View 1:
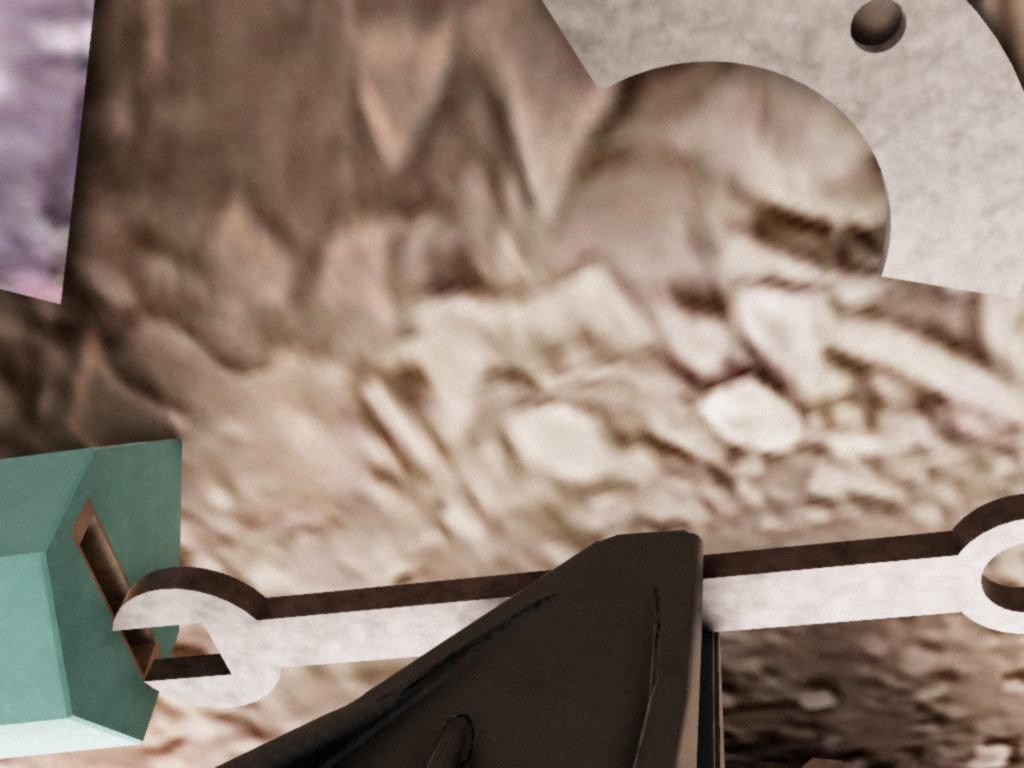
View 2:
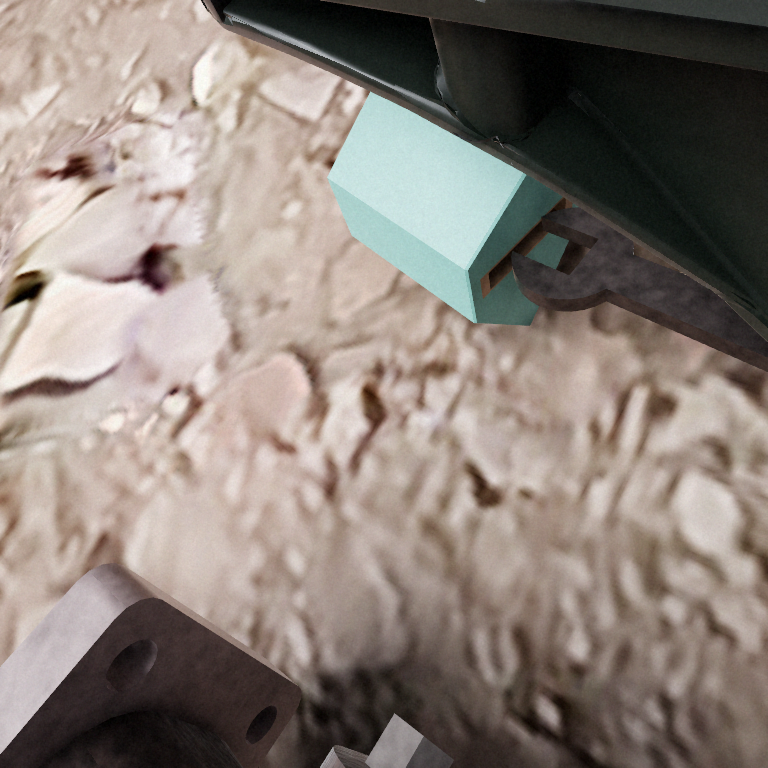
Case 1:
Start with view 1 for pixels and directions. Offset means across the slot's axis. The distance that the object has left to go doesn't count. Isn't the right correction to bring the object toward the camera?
No
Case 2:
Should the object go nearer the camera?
No
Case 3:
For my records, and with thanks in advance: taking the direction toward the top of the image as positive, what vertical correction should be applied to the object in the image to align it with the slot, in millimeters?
+6.8 mm
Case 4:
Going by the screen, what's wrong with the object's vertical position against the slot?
It's low
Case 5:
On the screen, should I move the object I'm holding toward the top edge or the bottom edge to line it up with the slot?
top
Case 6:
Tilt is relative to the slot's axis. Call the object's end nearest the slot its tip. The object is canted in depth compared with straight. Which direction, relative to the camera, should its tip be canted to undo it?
Toward the camera
